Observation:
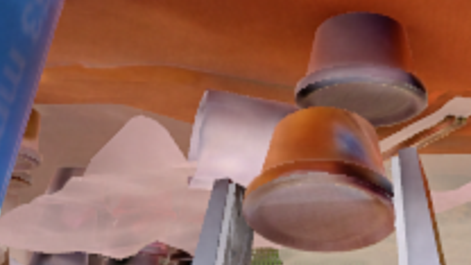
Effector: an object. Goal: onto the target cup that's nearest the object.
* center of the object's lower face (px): (325, 137)
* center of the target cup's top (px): (360, 106)
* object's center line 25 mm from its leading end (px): (322, 216)
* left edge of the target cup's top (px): (294, 105)
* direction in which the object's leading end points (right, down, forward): [0.03, -0.72, 0.69]
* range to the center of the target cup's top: 16.4 cm
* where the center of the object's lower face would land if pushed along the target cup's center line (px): (326, 98)

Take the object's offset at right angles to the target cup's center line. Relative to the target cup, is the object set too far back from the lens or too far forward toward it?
Too far forward toward the lens, 5.9 mm.

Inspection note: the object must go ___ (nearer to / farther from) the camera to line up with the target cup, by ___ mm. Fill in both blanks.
Farther from, 5.9 mm

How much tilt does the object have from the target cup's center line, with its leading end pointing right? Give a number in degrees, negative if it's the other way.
0

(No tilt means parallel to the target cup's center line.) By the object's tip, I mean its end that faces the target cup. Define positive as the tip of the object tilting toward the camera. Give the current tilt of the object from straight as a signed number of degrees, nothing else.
-17

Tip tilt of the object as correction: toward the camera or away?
As correction, the tip should be tilted 17° toward the camera.
